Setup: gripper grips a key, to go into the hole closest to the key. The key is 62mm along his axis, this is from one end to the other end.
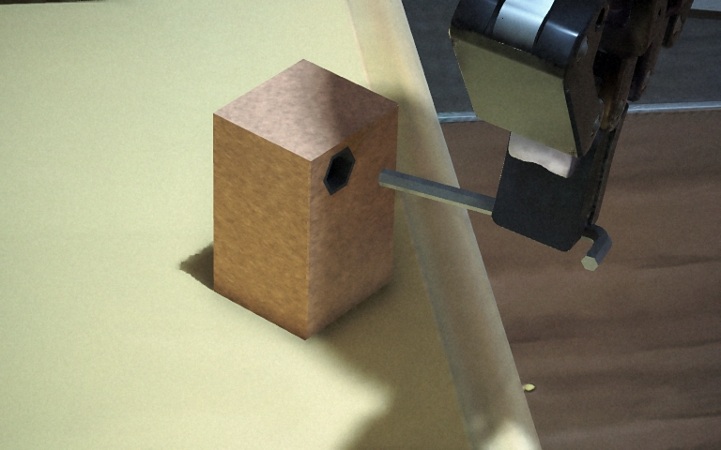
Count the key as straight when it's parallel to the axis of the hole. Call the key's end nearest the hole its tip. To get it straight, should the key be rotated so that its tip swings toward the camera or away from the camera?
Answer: Away from the camera
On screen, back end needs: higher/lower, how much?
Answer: Lower, 10°
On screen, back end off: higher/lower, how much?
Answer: Higher, 10°
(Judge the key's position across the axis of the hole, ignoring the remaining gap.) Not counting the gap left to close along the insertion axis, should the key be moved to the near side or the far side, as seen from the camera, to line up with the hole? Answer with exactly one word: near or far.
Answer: far
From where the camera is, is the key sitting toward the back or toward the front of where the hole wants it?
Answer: front
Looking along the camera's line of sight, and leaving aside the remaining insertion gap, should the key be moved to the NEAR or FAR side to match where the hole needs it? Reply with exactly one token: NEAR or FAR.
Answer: FAR
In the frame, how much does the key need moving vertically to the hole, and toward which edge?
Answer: 3.4 mm, toward the bottom edge
